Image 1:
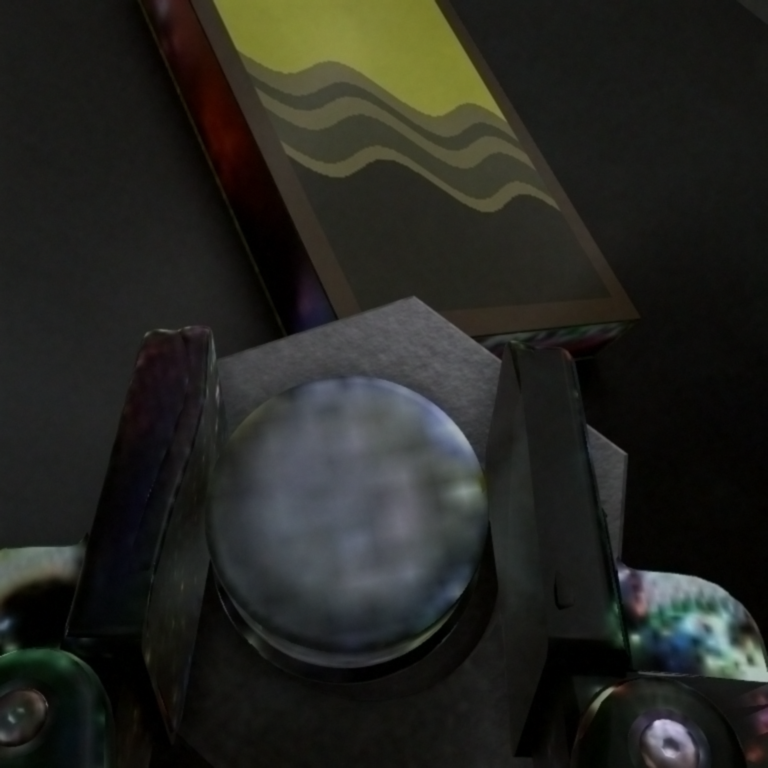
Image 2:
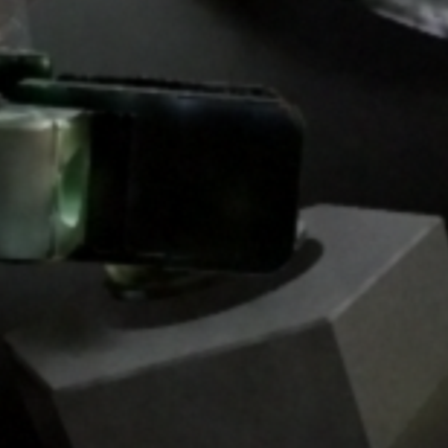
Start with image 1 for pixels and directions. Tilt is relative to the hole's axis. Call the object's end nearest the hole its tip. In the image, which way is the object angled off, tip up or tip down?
Tip down

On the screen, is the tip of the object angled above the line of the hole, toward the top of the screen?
No

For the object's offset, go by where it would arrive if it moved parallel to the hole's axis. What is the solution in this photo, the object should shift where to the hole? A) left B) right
B
